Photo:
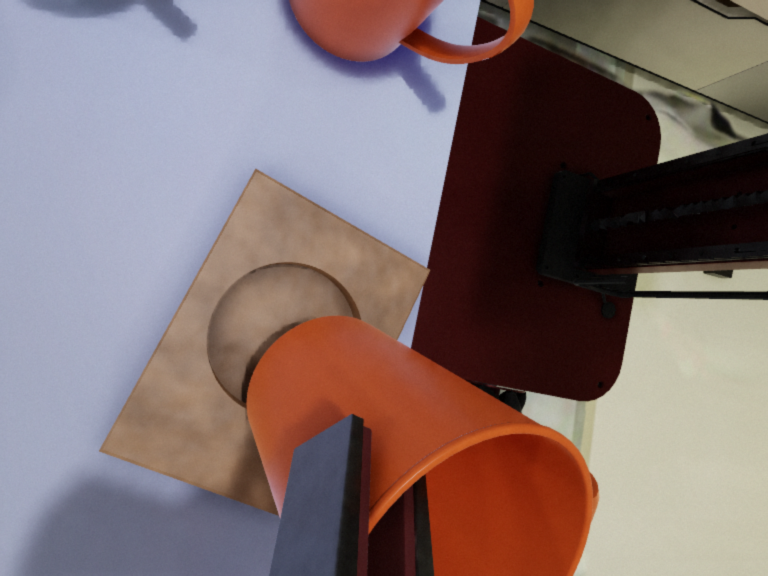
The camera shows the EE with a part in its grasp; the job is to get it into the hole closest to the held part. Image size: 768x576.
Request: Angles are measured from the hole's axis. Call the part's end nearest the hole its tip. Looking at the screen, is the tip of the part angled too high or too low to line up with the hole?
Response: Too high

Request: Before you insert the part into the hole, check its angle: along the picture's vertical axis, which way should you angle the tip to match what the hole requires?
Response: Down

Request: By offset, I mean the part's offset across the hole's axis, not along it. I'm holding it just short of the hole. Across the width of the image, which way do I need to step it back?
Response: To the left.

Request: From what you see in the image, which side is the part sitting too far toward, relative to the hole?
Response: The right

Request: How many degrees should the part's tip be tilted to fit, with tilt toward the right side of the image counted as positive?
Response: 8°

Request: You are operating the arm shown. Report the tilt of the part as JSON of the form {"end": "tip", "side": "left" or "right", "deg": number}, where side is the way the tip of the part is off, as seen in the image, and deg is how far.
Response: {"end": "tip", "side": "left", "deg": 8}

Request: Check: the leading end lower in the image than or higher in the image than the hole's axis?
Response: Lower

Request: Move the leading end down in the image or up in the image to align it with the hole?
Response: Up

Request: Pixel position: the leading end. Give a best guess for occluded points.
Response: (326, 390)

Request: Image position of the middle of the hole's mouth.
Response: (289, 339)

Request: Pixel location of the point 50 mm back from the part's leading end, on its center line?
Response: (377, 453)

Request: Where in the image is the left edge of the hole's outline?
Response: (206, 342)

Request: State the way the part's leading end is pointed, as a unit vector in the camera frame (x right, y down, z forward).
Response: [-0.46, -0.26, 0.85]

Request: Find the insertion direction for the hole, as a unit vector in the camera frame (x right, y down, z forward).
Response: [-0.34, 0.00, 0.94]

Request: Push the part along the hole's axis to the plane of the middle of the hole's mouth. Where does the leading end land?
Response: (317, 382)

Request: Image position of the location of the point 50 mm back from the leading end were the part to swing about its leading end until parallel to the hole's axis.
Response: (360, 418)
